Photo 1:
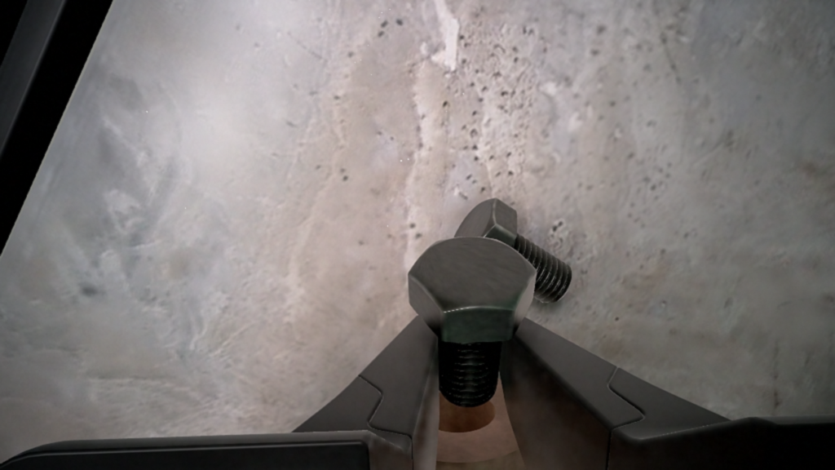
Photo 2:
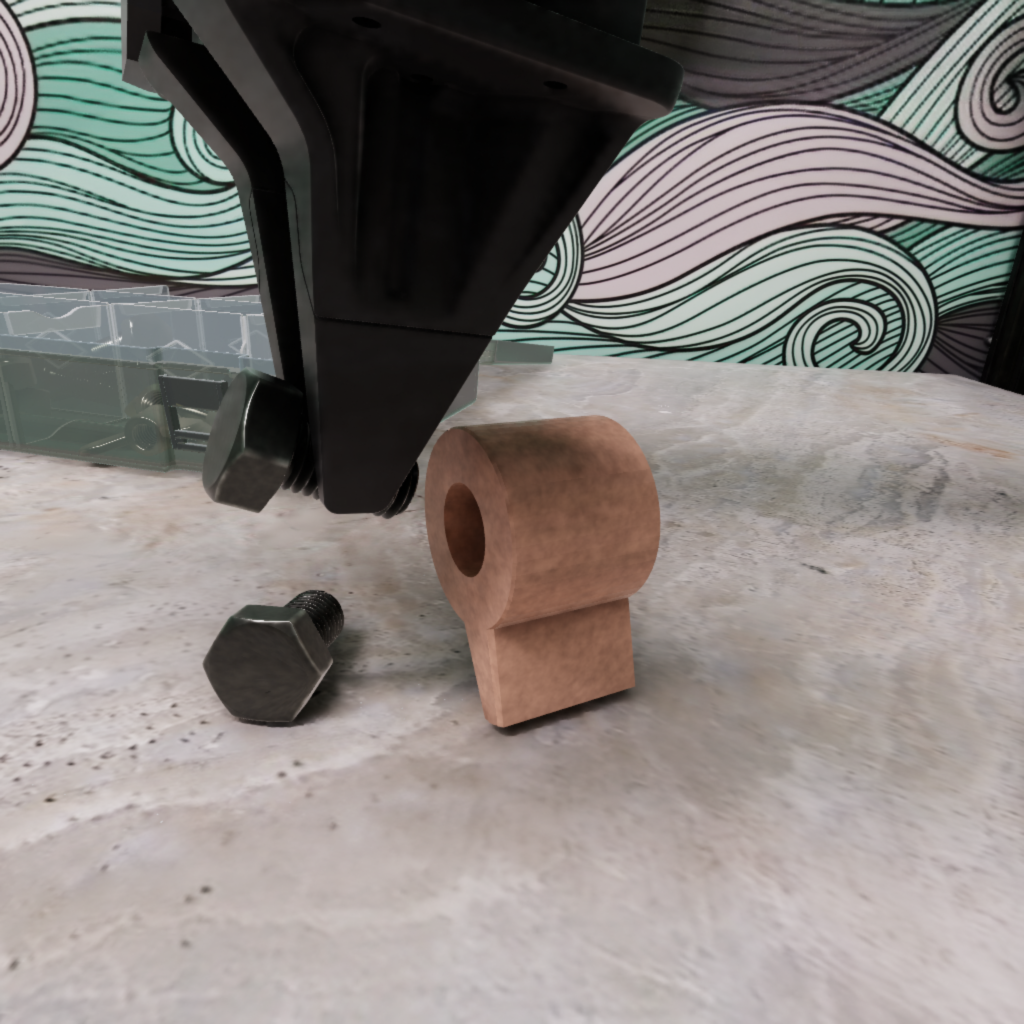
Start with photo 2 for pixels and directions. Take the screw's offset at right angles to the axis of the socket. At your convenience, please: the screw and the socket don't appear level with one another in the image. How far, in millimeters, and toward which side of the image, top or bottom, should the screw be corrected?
Toward the bottom, 10.1 mm
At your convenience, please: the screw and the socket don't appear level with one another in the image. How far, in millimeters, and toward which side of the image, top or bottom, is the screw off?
Toward the top, 10.1 mm
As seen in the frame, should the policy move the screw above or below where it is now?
Below
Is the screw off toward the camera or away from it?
toward
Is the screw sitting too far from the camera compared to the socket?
No
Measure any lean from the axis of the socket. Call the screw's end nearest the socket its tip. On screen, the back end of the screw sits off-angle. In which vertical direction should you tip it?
Down
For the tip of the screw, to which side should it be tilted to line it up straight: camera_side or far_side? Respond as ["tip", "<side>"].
["tip", "camera_side"]
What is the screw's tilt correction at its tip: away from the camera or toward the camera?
The tip needs 9° toward the camera.
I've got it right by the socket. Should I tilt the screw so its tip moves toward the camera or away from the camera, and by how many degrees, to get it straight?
Tip toward the camera, 9°
